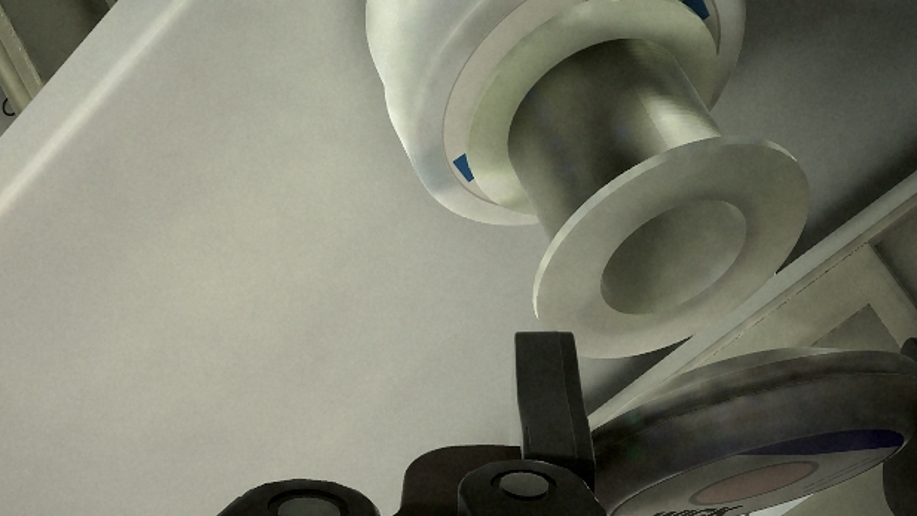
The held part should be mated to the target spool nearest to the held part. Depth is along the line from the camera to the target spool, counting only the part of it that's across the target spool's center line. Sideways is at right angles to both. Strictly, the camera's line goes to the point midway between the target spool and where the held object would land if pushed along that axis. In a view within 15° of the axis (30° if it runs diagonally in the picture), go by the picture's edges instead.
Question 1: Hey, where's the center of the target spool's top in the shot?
(675, 260)
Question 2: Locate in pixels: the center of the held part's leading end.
(723, 393)
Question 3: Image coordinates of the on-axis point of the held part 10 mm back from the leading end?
(749, 473)
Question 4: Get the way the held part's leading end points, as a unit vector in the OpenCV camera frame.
[-0.21, -0.91, 0.37]
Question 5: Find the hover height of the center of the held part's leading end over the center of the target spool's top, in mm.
31.6 mm
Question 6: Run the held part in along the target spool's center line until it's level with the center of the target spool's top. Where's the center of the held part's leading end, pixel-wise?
(617, 204)
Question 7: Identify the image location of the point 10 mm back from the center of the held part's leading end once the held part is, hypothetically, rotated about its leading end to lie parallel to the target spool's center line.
(762, 462)
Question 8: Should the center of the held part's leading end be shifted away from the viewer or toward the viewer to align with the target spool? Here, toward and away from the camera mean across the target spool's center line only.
away
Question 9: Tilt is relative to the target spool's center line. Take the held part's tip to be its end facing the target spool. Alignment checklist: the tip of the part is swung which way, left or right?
right
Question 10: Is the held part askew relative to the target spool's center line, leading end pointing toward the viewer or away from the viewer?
toward
